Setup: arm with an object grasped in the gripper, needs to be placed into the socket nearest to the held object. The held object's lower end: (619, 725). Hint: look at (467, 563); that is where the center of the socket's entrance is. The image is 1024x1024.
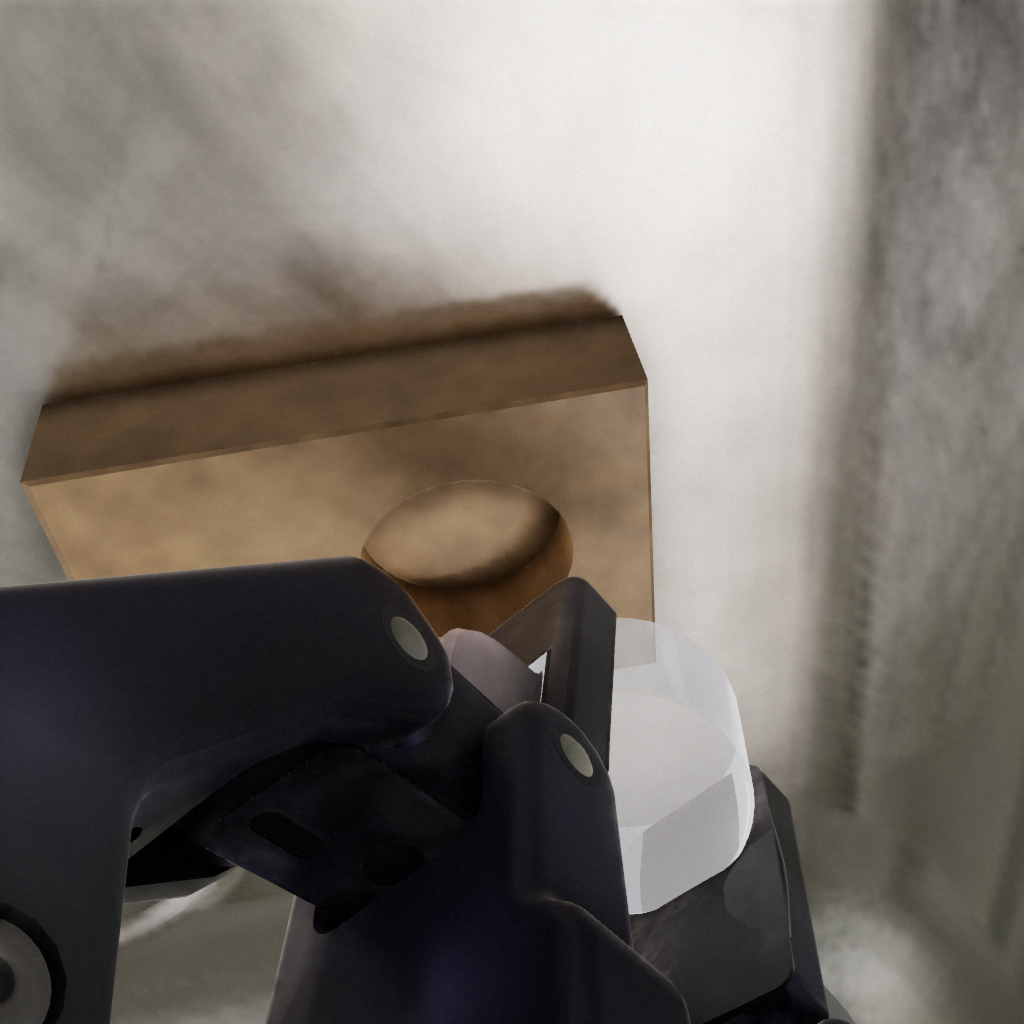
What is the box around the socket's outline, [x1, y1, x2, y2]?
[359, 479, 572, 638]
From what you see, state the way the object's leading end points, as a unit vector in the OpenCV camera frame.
[0.09, -0.34, 0.94]
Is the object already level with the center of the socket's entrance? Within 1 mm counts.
No
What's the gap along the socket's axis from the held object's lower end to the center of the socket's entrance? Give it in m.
0.0324 m
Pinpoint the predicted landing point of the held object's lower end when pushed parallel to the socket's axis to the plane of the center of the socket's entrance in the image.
(573, 551)
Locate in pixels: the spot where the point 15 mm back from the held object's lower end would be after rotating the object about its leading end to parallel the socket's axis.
(645, 828)
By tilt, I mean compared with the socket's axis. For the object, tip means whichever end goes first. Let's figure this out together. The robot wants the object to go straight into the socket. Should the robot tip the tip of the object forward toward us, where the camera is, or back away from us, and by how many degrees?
Forward toward us, 23 degrees.
